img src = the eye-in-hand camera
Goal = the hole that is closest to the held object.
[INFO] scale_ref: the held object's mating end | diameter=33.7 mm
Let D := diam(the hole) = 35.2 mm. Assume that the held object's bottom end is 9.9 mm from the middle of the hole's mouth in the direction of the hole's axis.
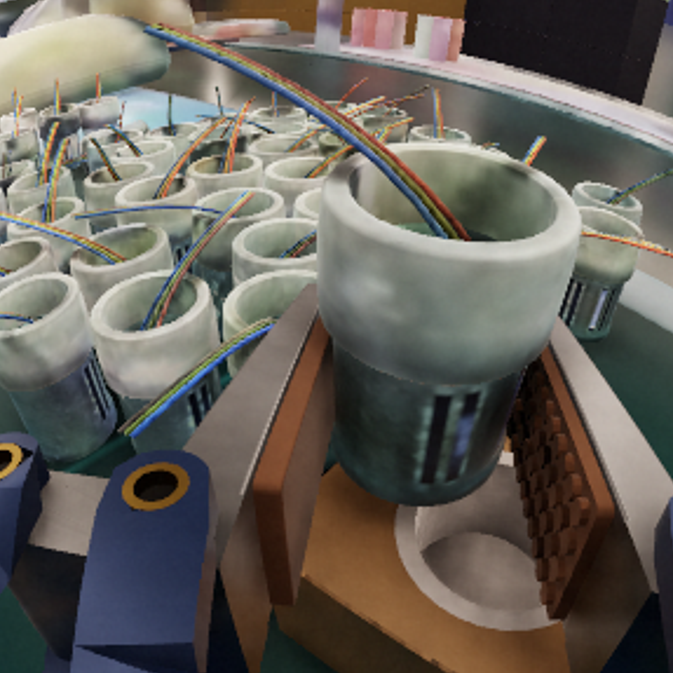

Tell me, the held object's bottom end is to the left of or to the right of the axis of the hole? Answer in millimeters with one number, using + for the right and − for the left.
-21
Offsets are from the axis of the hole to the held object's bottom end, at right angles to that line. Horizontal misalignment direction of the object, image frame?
left
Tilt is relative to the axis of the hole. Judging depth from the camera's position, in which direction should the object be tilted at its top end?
Away from the camera's position
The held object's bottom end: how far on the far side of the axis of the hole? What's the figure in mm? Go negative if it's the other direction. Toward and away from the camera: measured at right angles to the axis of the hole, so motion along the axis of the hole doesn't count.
10
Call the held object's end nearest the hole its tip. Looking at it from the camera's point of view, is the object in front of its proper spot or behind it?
behind
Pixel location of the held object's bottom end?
(416, 434)
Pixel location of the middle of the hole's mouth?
(504, 530)
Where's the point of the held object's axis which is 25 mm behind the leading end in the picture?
(431, 339)
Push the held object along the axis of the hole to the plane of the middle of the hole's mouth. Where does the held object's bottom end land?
(412, 466)
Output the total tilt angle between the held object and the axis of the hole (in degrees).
5.4
